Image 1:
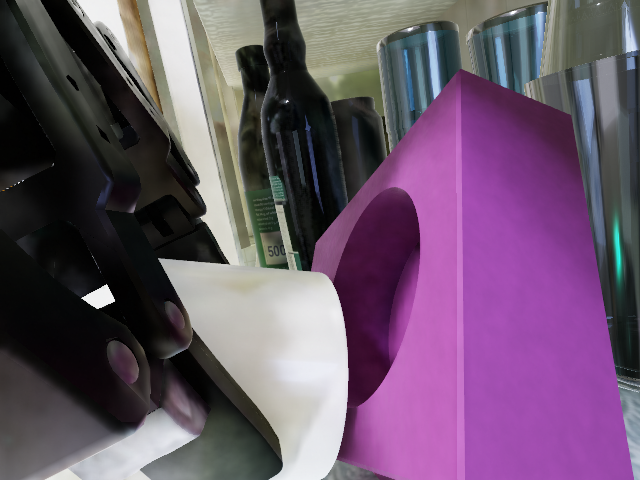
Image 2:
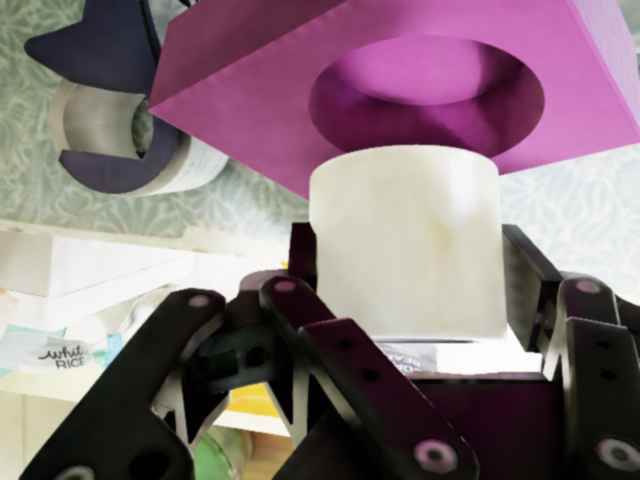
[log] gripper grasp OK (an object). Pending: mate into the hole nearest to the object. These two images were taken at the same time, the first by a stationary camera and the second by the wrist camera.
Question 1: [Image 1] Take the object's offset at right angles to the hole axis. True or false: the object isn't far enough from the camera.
False

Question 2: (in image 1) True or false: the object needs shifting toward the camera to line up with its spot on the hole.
True

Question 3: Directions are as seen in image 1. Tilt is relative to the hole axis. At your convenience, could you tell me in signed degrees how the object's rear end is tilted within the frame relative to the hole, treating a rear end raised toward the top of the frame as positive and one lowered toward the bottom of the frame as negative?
-10°

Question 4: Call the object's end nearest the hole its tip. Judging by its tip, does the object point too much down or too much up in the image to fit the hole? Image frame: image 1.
up

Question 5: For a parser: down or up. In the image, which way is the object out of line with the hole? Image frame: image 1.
down

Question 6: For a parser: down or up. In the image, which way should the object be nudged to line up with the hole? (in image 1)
up
